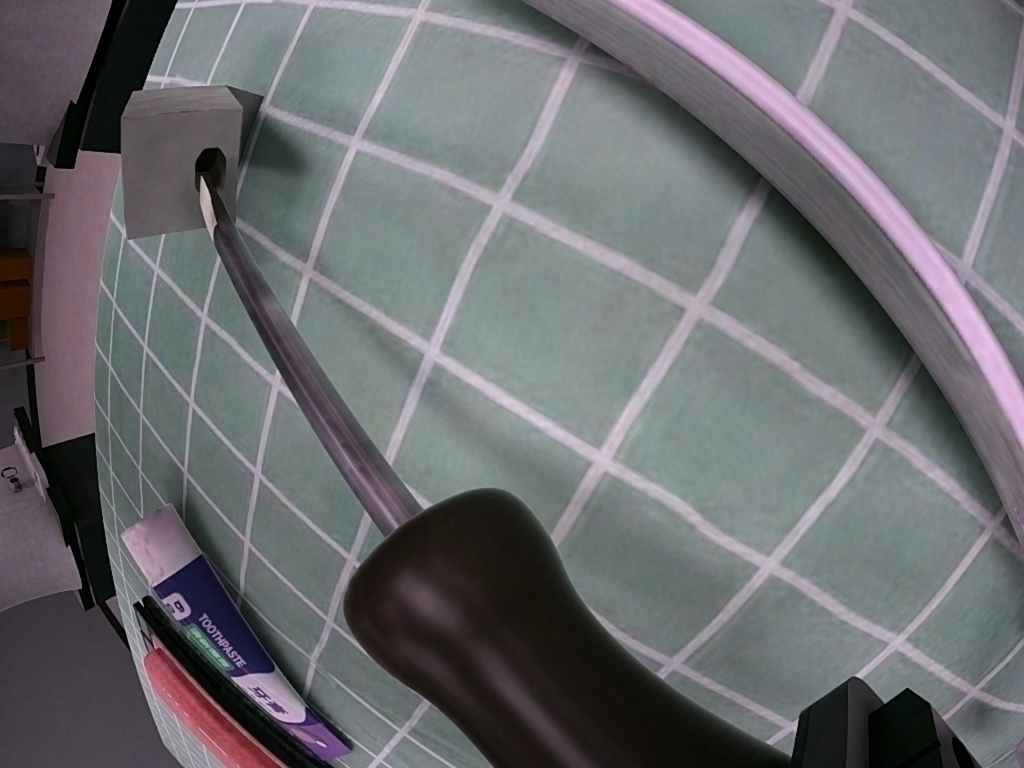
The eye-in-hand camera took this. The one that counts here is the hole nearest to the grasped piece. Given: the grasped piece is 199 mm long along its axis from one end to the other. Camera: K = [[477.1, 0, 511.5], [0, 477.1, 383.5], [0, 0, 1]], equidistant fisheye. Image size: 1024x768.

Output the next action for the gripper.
Swing the grasped piece's tail end 5 degrees left and 4 degrees to the near side, pivoting on its leading end. Shift the grasped piece 3.1 mm right and 2.2 mm to the near side. Then guide it straight in.
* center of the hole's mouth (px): (210, 172)
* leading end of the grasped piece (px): (201, 188)
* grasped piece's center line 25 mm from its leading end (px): (223, 232)
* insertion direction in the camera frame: [-0.59, -0.64, 0.50]
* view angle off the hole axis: 18 degrees
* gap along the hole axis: 2.9 mm
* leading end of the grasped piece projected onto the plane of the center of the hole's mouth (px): (201, 185)
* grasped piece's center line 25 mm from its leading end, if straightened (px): (211, 228)
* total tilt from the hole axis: 6 degrees
